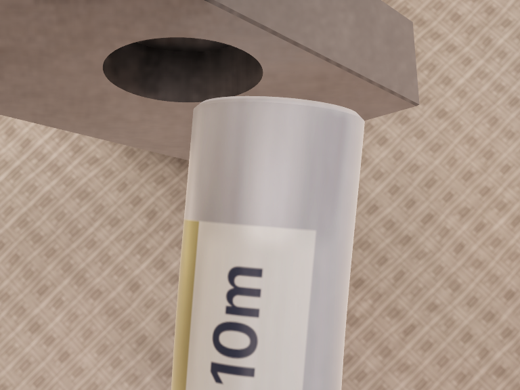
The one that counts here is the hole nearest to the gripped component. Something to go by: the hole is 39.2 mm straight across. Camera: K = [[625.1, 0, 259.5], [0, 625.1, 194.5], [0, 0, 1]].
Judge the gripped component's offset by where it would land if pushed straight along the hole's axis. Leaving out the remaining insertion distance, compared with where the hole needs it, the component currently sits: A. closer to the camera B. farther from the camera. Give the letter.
A
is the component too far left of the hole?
no
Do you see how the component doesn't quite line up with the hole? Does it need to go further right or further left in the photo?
It needs to go further left.
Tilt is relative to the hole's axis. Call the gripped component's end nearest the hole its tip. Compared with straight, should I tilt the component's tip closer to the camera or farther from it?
Farther from the camera.
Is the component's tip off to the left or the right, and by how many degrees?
The right, 5.2°
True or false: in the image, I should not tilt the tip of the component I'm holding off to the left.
False
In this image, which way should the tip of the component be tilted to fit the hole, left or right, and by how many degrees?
Left, 5.2 degrees
